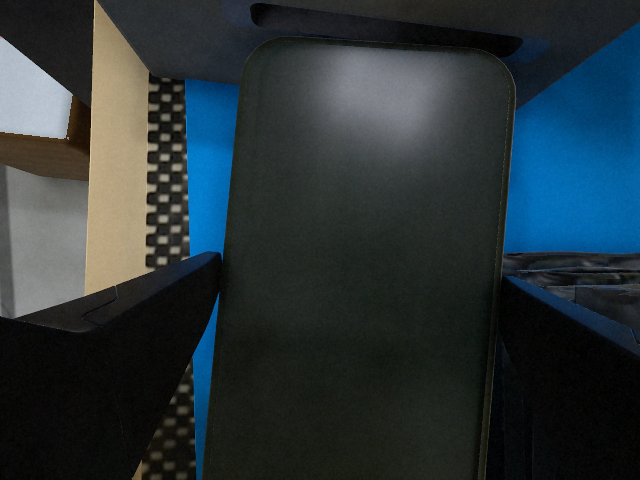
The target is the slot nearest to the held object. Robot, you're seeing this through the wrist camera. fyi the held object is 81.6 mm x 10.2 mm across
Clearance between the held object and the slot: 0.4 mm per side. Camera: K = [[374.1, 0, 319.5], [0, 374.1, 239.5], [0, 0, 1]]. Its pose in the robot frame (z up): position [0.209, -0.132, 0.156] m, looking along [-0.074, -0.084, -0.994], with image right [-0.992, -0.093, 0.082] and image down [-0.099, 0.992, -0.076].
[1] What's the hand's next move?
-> Swing the held object's back end 3.6° to the near side, pivoting on its leading end. Turn it 5.8° clockwise, as seen from its back end. Shift the held object 2.1 mm right. Then slide it straight in.
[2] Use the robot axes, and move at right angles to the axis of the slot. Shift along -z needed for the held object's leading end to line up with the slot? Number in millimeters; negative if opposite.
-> -0.5
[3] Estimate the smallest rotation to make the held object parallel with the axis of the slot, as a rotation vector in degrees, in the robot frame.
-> [4, 0, 0]
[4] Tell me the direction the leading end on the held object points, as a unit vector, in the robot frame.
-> [0.01, -1.00, 0.06]
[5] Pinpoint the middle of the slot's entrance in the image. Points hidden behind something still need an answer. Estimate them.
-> [386, 32]
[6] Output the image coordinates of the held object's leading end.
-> [378, 46]
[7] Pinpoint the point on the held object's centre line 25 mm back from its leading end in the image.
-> [371, 128]
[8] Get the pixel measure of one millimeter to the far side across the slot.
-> 2.1
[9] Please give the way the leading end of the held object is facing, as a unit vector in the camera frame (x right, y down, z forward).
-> [0.09, -1.00, 0.02]
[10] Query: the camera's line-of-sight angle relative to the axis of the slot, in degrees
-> 55.8
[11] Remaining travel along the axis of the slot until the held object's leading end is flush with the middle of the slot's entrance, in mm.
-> 4.7 mm
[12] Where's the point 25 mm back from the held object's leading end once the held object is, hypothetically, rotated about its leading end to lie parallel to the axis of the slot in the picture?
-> [372, 126]
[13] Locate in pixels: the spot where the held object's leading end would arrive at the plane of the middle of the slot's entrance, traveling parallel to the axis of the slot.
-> [380, 32]
